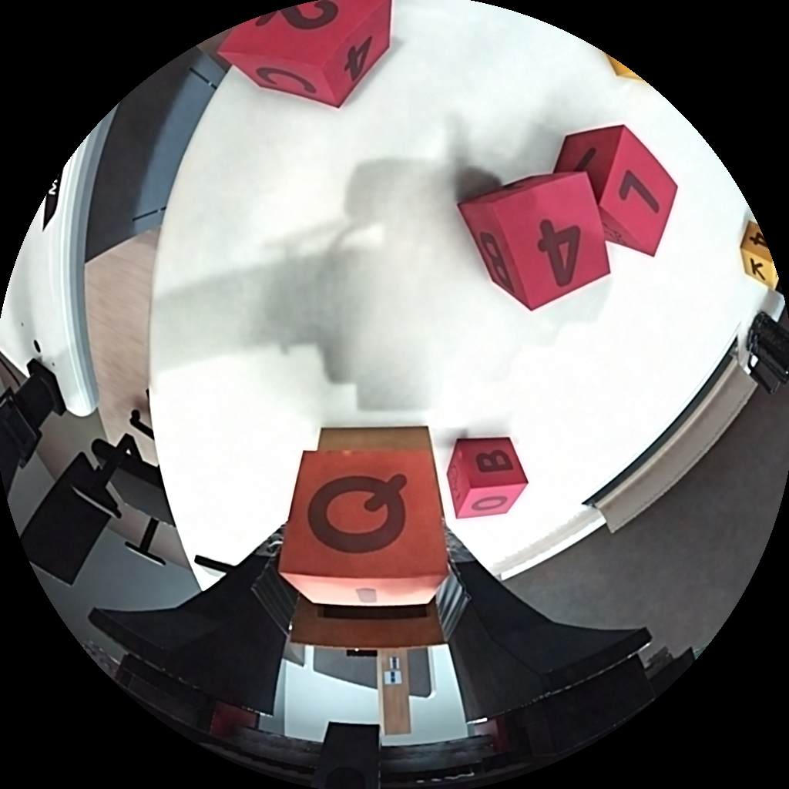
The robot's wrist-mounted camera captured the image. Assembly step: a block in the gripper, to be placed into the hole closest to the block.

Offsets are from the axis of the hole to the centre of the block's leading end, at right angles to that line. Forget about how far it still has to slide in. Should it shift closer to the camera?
Yes
